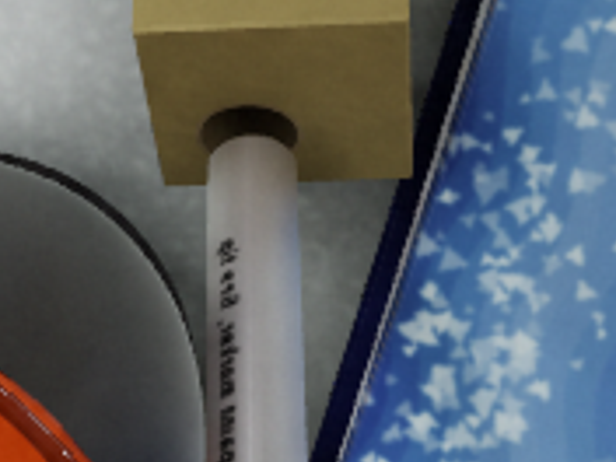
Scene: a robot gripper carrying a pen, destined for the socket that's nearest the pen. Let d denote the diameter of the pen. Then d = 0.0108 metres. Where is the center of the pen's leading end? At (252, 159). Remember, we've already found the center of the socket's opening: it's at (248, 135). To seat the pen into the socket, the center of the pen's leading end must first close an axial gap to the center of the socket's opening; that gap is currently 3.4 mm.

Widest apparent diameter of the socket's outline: 98 px
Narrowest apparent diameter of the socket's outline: 57 px
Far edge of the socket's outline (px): (248, 163)
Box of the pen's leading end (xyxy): [208, 130, 295, 187]
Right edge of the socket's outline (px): (297, 135)
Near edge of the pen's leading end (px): (252, 130)
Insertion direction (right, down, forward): [0.02, -0.72, 0.69]
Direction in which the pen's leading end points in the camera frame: [0.01, -0.65, 0.76]
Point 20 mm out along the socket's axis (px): (247, 276)
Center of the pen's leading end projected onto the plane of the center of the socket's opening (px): (252, 136)
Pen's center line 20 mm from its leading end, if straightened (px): (251, 303)

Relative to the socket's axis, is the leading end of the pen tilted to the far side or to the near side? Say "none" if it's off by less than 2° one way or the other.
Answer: Far side

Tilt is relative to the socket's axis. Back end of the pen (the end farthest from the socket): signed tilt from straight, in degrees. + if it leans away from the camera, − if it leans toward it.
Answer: -6.1°

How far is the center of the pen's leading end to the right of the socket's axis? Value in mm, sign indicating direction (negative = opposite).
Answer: 0.4

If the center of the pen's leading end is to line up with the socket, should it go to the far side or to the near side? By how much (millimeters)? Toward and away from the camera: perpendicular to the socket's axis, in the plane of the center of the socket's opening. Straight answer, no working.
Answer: Near side, 0.3 mm
